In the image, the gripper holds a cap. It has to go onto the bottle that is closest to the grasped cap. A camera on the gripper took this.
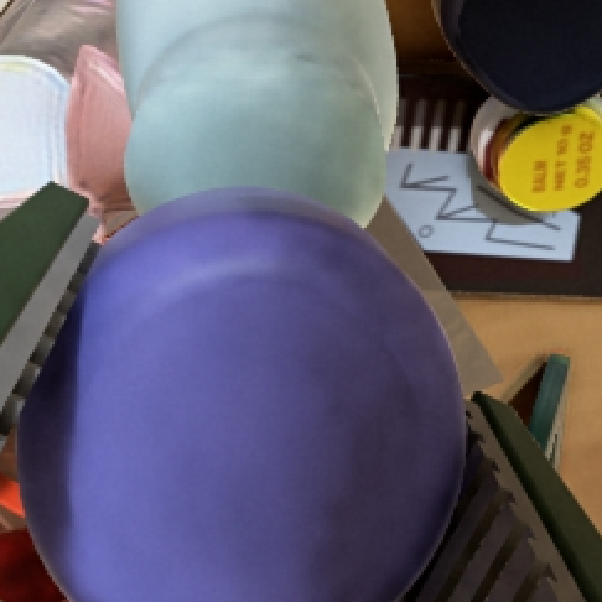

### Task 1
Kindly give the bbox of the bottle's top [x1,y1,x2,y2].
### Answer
[123, 58, 386, 274]
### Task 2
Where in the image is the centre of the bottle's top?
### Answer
(256, 174)
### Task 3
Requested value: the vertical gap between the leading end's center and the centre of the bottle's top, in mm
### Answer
32.6
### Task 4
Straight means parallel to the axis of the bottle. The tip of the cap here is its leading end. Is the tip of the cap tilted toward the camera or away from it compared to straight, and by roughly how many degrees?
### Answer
Away from the camera, 27°
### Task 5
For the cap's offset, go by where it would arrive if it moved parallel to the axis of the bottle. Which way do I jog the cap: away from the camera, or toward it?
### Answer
toward
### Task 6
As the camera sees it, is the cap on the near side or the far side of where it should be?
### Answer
the far side
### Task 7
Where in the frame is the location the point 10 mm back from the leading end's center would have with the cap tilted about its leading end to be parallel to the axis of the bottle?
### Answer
(236, 464)
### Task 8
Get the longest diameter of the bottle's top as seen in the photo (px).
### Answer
263
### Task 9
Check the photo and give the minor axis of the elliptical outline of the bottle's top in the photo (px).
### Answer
215
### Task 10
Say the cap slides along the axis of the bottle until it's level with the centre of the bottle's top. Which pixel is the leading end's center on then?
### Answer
(249, 193)
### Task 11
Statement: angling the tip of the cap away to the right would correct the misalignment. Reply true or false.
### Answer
true
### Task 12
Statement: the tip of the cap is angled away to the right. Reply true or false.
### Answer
false
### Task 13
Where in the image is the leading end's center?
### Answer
(240, 379)
